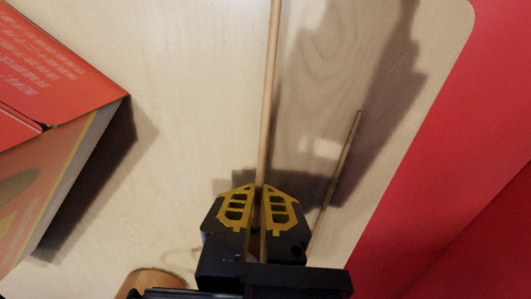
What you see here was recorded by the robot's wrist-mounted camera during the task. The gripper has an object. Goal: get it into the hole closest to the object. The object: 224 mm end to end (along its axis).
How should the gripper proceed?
Move the object 2.0 mm to the left and 3.1 mm nearer to the camera. Then push it straight in.
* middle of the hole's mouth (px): [252, 229]
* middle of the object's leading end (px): [255, 226]
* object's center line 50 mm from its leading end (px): [259, 186]
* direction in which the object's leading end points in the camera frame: [-0.09, 0.85, 0.52]
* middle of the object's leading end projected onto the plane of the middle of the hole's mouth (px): [255, 227]
